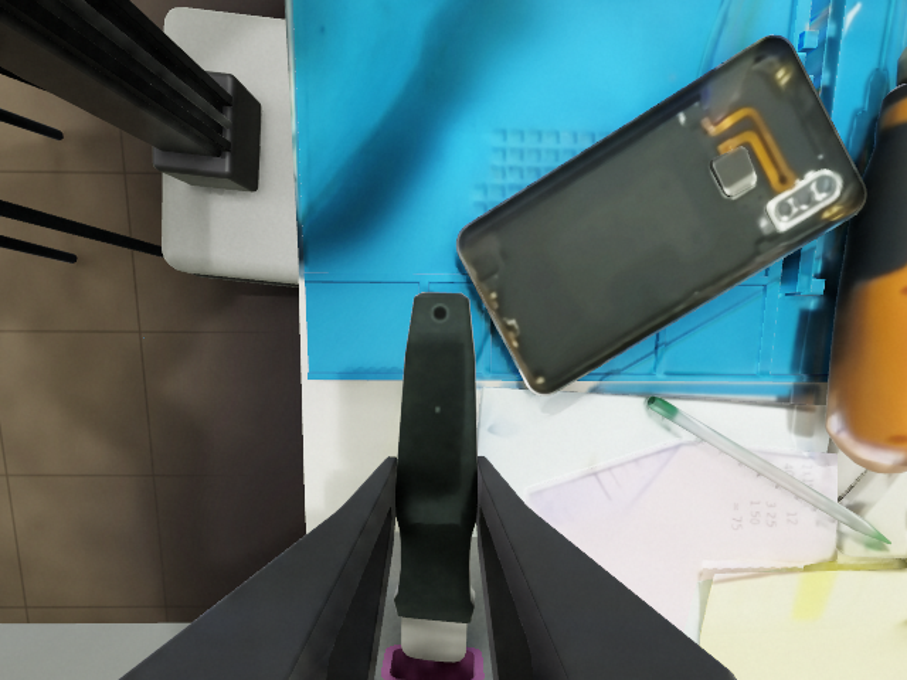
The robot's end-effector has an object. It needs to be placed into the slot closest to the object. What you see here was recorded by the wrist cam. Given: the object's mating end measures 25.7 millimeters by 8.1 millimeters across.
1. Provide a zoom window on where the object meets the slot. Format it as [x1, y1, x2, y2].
[230, 270, 640, 680]
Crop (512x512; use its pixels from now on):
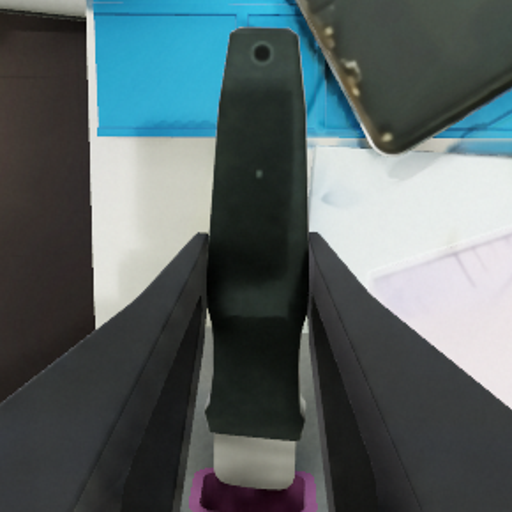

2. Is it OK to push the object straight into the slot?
Not yet. Turn the object 5 degrees counterclockwise, as seen from its rear end. Then slide it straight in.

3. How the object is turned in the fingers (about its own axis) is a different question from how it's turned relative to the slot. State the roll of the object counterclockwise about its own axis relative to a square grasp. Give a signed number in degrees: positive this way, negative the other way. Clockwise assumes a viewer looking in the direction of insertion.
-7

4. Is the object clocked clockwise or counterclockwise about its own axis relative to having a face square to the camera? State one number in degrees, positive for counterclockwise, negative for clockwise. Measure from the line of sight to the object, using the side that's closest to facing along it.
-6

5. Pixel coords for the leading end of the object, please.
(253, 487)

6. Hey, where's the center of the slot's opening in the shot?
(253, 491)

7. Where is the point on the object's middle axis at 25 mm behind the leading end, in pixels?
(256, 399)

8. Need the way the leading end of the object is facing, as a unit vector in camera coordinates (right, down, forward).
[-0.03, 0.99, 0.10]

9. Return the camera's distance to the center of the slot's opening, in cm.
15.7 cm

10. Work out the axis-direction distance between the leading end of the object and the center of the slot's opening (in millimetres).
1.8

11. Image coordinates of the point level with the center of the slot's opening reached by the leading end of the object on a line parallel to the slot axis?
(253, 493)
